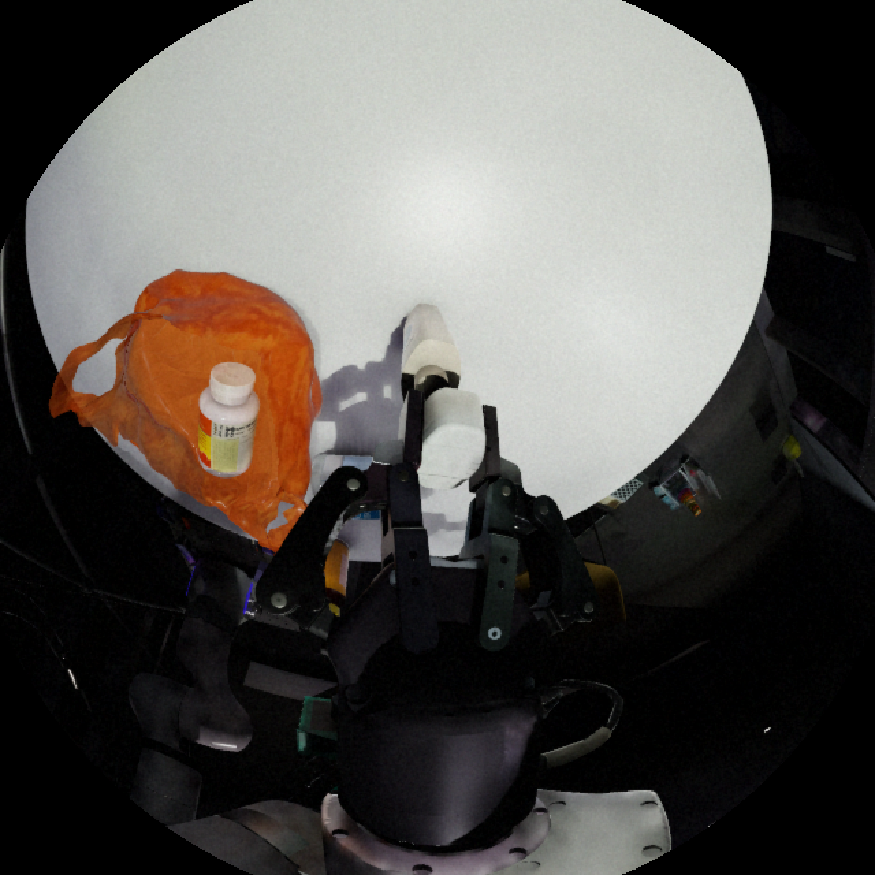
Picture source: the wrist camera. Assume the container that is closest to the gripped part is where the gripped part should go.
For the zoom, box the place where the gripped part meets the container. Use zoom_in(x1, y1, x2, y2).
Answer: zoom_in(380, 350, 520, 490)
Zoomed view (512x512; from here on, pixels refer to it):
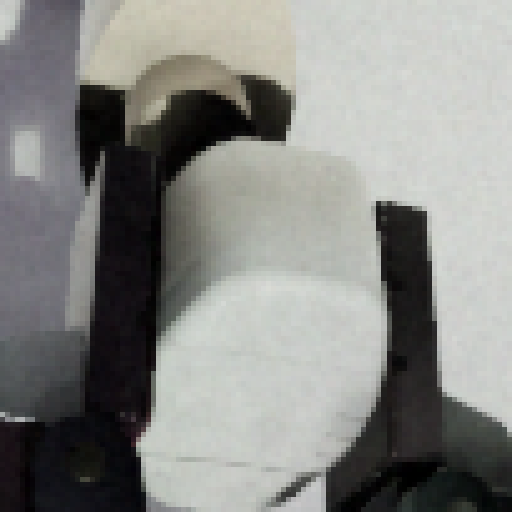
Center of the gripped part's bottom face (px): (243, 274)
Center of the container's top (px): (192, 149)
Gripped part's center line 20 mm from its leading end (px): (250, 395)
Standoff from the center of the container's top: 17.7 mm
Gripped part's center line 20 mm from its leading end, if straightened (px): (262, 367)
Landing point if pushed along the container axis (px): (230, 207)
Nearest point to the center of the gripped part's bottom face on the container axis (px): (202, 212)
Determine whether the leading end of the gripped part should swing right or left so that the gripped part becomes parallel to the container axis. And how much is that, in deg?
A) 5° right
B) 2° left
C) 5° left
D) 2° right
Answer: C
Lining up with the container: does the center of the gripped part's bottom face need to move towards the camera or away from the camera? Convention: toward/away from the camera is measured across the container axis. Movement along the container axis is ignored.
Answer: Towards
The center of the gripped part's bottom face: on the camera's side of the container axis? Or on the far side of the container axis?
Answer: Far side
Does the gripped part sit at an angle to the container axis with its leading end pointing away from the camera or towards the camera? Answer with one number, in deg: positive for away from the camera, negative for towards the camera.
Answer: -12
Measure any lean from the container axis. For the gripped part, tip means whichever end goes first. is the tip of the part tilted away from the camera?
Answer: no
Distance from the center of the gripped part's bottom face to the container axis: 11.0 mm
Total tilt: 14°
